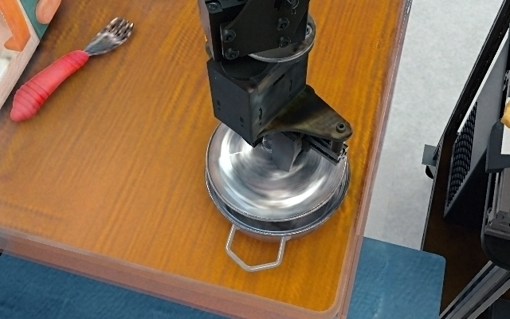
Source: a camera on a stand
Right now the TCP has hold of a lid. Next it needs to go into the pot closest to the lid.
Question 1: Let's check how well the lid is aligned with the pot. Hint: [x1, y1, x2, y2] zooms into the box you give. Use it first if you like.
[180, 20, 450, 290]
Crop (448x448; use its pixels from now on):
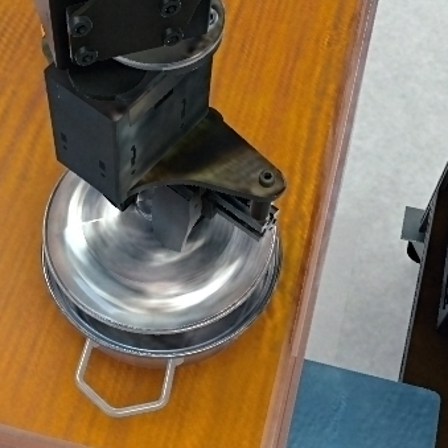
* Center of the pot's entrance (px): (160,246)
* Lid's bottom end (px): (161,227)
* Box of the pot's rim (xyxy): [45, 151, 277, 354]
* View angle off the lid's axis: 28°
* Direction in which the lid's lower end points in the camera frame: [0.09, 0.47, 0.88]
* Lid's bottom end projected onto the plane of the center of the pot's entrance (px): (161,238)
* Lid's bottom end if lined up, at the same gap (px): (160,236)
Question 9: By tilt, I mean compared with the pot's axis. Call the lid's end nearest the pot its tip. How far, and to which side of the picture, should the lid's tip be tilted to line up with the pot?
3° to the left
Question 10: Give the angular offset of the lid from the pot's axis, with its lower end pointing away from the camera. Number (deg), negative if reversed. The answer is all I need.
3
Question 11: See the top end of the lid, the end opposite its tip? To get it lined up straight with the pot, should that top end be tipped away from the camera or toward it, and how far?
Away from the camera, 3 degrees.
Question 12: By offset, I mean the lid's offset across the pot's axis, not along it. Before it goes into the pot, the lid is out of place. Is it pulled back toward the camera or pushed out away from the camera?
Pushed out
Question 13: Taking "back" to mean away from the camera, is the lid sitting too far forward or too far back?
too far back
